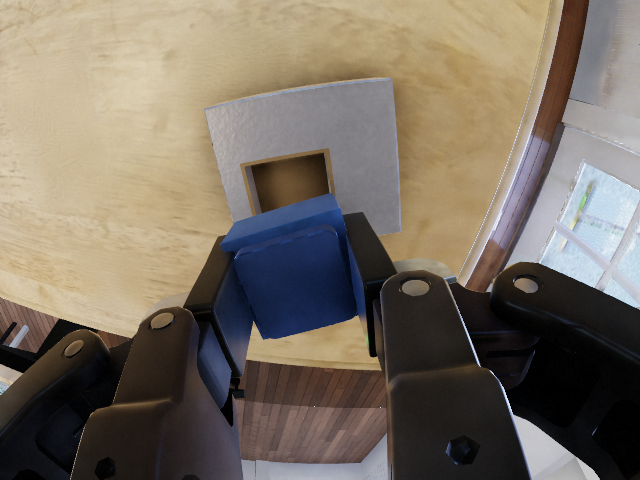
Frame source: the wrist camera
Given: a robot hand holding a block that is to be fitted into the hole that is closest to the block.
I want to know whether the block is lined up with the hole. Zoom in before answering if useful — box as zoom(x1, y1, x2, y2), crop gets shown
zoom(150, 110, 420, 380)
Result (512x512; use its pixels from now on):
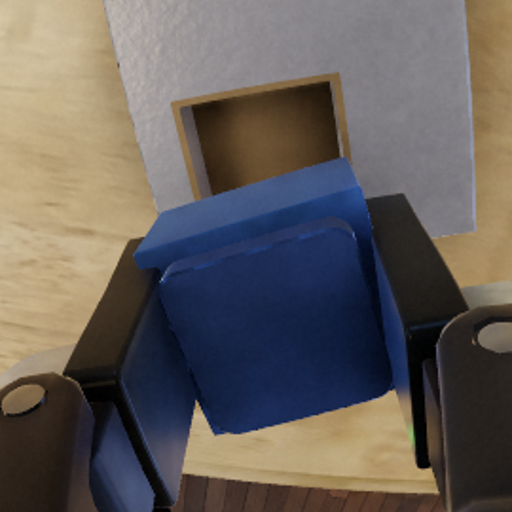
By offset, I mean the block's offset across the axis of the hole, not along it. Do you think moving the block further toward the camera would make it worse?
No
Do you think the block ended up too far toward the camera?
No
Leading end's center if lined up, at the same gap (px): (267, 250)
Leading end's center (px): (280, 271)
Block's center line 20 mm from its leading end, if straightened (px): (283, 346)
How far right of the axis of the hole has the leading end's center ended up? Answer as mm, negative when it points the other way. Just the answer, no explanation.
2.1
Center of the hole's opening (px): (268, 164)
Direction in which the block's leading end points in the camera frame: [-0.06, -0.35, 0.94]
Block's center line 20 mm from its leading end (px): (279, 327)
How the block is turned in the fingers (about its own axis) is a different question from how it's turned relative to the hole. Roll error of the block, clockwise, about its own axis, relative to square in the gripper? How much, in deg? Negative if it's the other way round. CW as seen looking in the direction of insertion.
-6.9
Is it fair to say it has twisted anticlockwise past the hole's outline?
Yes
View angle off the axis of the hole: 21.3°
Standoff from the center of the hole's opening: 38.3 mm
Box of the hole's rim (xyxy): [178, 80, 352, 242]
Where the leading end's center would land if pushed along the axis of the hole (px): (278, 182)
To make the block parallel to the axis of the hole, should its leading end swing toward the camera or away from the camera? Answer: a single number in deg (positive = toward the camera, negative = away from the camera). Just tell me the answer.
8.8
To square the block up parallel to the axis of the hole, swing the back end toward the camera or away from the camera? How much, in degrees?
Away, 8.8°
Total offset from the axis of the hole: 4.6 mm
